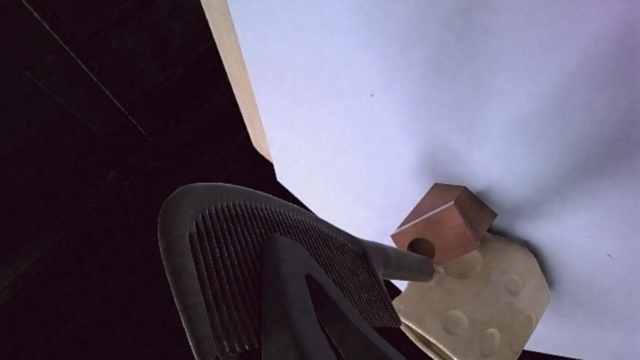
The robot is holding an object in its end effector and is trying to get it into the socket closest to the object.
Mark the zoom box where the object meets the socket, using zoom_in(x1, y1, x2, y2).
zoom_in(340, 230, 470, 360)
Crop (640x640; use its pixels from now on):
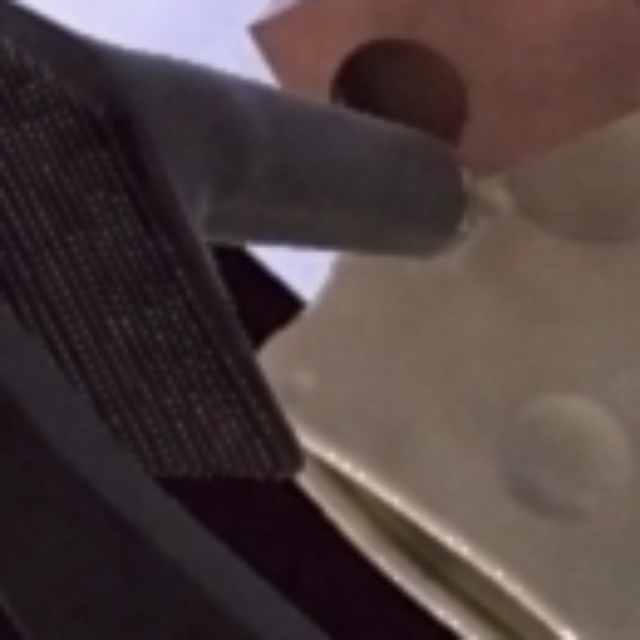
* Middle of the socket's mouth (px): (398, 102)
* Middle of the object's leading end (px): (419, 196)
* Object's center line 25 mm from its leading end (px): (363, 187)
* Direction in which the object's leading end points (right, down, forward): [0.55, 0.26, 0.79]
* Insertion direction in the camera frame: [0.38, -0.03, 0.93]

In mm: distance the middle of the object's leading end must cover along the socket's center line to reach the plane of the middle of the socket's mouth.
Can't tell exactly when looking along the axis: roughly 0 to 28 mm. A look from the side would settle it.
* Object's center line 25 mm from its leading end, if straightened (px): (402, 247)
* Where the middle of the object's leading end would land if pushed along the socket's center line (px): (426, 173)

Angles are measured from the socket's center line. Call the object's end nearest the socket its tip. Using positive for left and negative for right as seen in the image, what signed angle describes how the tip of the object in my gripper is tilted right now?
-17°

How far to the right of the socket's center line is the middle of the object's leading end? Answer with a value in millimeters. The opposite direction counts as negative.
7.5

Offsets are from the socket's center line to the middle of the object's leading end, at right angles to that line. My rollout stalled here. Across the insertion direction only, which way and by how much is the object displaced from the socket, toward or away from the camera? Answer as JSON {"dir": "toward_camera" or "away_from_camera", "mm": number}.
{"dir": "away_from_camera", "mm": 8.7}

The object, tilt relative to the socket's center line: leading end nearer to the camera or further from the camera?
Further

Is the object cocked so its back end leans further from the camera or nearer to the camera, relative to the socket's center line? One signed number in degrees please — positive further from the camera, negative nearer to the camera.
-12
